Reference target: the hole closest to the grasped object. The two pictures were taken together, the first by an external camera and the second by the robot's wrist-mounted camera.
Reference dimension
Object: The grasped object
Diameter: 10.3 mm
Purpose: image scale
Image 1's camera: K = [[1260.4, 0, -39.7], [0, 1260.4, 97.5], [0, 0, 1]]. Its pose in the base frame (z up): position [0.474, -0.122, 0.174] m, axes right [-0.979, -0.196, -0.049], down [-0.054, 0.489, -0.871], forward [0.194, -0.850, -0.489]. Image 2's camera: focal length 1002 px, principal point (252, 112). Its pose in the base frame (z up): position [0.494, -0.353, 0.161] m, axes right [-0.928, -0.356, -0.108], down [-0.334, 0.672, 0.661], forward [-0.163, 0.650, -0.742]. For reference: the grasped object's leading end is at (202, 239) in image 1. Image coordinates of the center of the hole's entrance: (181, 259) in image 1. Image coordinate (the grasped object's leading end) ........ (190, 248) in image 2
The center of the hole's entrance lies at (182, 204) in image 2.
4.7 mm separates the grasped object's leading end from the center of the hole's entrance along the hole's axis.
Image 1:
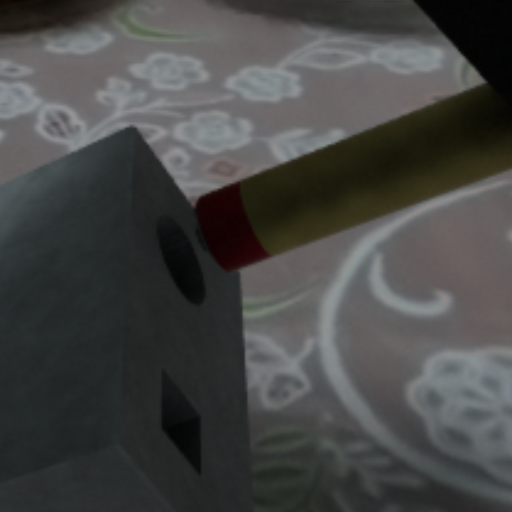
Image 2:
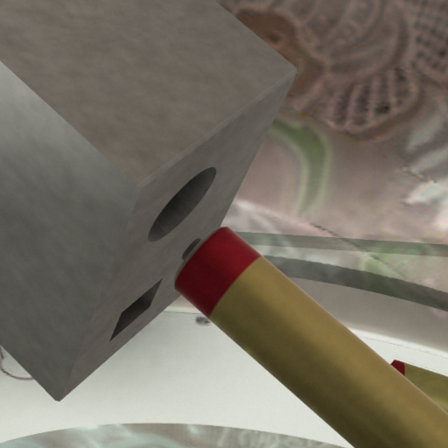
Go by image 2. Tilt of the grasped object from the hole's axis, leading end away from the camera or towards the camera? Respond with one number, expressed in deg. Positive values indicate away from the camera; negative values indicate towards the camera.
-0.4
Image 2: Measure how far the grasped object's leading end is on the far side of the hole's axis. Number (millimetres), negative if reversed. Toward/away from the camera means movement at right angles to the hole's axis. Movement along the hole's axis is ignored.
0
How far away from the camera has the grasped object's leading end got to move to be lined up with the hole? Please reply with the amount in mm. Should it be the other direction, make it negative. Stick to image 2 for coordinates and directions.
0
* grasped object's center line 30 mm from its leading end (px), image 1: (433, 150)
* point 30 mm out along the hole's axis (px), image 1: (401, 171)
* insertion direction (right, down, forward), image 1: [-0.81, 0.41, 0.42]
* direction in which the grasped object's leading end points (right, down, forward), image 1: [-0.83, 0.39, 0.40]
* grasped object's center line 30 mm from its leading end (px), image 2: (376, 409)
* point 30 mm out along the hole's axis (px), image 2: (360, 365)
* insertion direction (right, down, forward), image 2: [-0.74, -0.63, 0.25]
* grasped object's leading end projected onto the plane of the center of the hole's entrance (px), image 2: (164, 224)
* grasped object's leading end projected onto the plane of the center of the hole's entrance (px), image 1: (169, 252)
